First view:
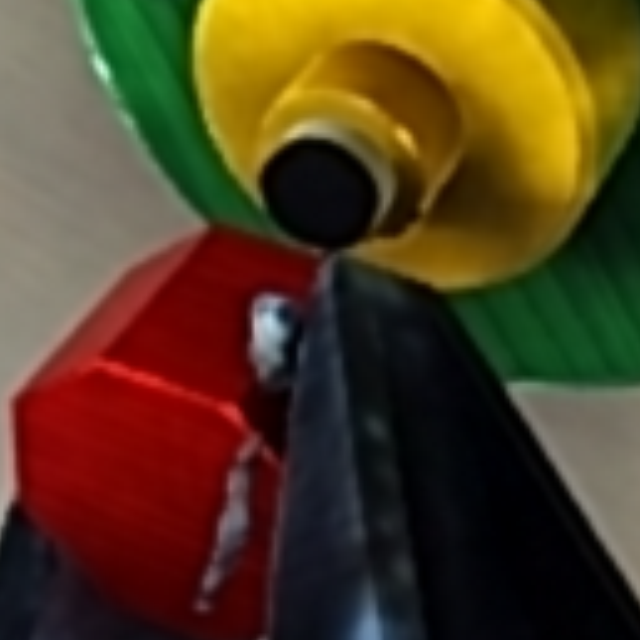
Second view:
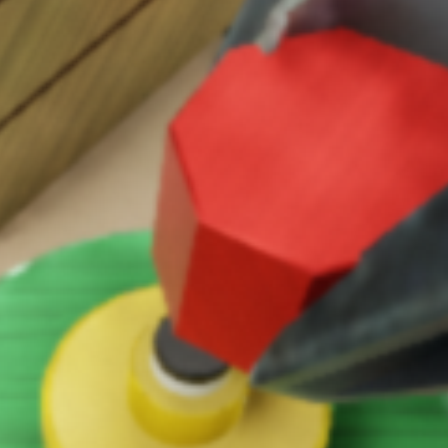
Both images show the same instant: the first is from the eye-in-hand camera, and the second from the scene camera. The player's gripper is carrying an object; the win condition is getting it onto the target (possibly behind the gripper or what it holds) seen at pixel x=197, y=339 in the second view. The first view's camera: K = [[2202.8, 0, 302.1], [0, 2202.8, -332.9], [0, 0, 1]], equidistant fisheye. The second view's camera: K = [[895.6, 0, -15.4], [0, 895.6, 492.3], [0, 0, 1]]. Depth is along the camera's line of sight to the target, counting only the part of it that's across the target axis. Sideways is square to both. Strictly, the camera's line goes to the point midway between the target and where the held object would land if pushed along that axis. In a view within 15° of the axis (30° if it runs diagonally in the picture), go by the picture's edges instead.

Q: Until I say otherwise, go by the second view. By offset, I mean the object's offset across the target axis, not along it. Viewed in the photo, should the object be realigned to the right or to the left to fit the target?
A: Left
